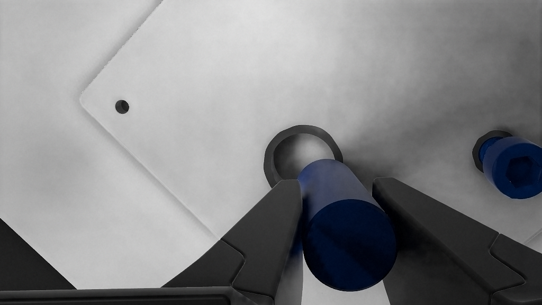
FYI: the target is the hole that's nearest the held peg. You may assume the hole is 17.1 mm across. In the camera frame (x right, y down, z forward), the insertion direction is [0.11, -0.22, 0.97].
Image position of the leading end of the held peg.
[326, 189]
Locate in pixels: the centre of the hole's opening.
[302, 165]
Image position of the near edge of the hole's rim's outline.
[305, 133]
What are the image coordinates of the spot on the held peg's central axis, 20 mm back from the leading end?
[333, 206]
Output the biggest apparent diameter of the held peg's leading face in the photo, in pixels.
62
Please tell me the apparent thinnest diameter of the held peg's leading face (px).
60
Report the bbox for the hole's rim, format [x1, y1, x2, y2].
[271, 133, 335, 195]
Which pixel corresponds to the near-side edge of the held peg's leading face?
[329, 158]
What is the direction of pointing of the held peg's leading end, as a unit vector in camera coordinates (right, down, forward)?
[0.02, -0.13, 0.99]
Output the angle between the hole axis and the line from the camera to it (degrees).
14
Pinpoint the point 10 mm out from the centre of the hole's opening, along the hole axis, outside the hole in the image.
[300, 174]
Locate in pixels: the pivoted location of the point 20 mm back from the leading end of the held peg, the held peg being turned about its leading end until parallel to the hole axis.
[325, 214]
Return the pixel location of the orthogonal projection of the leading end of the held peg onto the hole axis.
[302, 167]
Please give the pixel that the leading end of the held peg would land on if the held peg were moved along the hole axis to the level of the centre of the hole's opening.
[326, 186]
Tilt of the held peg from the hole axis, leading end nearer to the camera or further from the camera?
further
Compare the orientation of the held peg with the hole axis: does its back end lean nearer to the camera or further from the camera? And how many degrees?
6° nearer
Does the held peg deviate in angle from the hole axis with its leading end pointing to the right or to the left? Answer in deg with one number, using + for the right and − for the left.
-5
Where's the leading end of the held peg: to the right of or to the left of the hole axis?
right
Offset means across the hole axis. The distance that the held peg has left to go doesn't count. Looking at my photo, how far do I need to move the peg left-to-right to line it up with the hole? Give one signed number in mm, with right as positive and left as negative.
-7 mm
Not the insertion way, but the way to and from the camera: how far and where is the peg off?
5 mm too far from the camera
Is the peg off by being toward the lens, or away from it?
Away from the lens, 5 mm.
